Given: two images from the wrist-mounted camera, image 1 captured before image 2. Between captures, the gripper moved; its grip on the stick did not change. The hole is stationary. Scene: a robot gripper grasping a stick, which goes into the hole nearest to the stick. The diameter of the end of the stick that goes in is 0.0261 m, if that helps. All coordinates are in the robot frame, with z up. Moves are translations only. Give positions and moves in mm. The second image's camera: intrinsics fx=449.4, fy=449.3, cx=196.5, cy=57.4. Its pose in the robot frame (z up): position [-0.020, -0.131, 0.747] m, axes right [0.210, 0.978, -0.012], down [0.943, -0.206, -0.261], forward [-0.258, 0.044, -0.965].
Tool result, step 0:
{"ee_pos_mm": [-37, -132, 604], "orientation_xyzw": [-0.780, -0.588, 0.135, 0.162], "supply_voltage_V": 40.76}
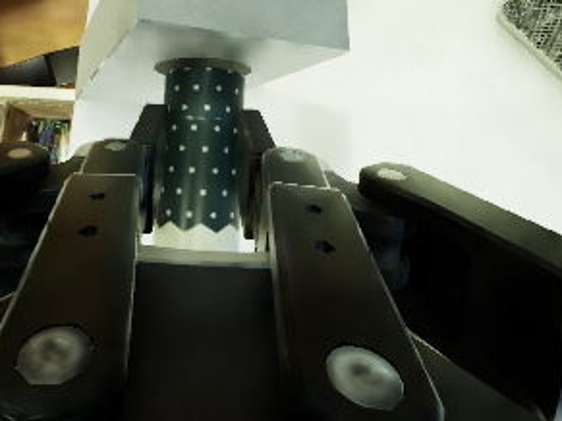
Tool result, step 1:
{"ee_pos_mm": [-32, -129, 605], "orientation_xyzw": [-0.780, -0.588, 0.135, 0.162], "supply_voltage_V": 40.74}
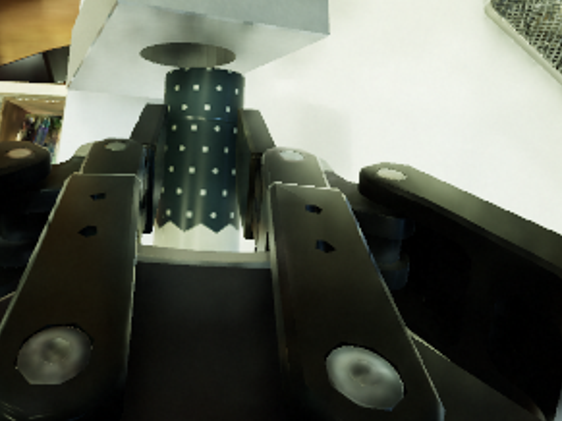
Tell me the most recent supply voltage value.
40.74 V
